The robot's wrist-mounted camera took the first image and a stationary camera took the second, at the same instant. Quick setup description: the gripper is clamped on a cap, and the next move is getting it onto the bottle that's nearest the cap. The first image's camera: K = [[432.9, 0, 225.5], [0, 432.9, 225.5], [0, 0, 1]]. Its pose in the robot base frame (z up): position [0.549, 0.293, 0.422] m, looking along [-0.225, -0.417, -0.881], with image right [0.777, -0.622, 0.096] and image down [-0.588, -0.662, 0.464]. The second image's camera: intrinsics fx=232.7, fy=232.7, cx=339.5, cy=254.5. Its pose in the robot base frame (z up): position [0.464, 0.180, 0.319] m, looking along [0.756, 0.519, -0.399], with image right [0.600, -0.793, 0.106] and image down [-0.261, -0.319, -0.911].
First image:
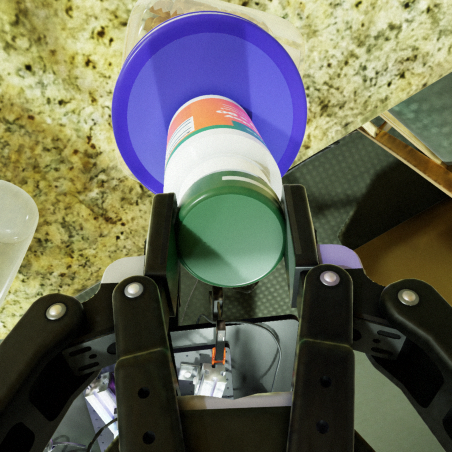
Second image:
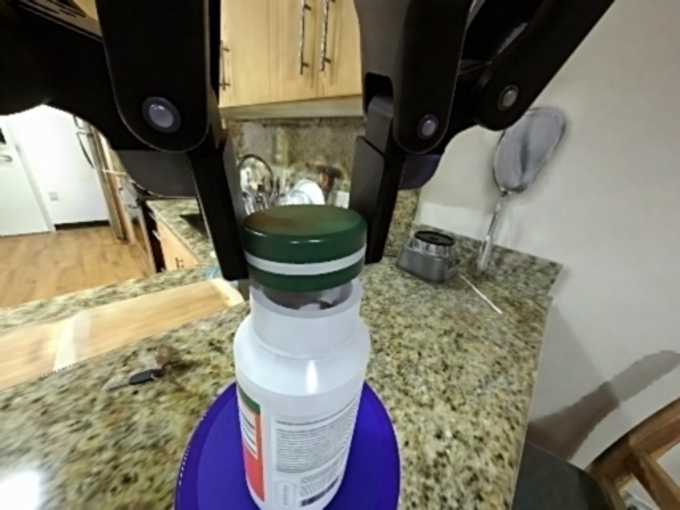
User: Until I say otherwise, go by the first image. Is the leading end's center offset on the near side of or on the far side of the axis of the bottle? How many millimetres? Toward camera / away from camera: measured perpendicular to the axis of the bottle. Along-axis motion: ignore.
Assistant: Near side, 2 mm
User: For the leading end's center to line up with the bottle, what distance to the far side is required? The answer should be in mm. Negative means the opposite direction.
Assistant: 2
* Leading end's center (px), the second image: x=307, y=260
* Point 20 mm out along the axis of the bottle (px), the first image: x=235, y=242
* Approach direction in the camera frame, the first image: [-0.10, -0.46, 0.88]
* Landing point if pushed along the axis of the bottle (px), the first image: x=227, y=211
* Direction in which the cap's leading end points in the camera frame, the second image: [-0.02, 0.91, 0.42]
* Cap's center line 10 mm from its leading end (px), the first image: x=230, y=234
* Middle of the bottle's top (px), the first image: x=229, y=215
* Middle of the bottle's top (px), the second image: x=308, y=282
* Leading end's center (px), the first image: x=229, y=220
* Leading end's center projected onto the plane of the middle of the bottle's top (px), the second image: x=306, y=279
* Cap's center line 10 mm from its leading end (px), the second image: x=306, y=232
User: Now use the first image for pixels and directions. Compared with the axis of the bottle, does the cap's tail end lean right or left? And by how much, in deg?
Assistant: Left, 4.8 degrees
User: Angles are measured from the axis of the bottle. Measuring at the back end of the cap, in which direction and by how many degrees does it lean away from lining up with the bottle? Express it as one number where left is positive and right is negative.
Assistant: +4.8°
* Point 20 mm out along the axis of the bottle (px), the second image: x=311, y=226
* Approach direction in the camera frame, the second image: [-0.11, 0.91, 0.40]
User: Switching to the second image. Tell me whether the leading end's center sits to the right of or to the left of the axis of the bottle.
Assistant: Left
